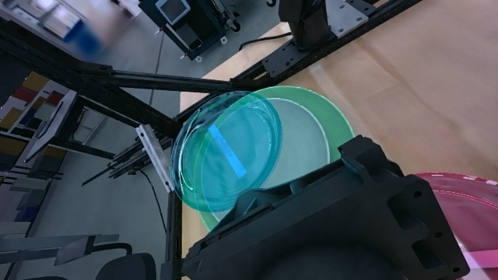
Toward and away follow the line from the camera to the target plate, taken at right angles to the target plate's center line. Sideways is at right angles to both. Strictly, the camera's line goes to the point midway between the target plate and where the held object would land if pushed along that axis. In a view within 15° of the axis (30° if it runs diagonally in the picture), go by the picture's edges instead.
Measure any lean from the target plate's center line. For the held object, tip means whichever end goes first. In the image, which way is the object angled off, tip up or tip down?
Tip down

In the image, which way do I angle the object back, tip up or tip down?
Tip up

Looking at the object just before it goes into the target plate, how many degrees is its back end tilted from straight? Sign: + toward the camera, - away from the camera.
+3°

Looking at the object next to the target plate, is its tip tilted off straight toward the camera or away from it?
Its tip is tilted off away from the camera.

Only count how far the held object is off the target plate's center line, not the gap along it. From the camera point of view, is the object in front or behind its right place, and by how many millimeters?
Behind, 17.0 mm
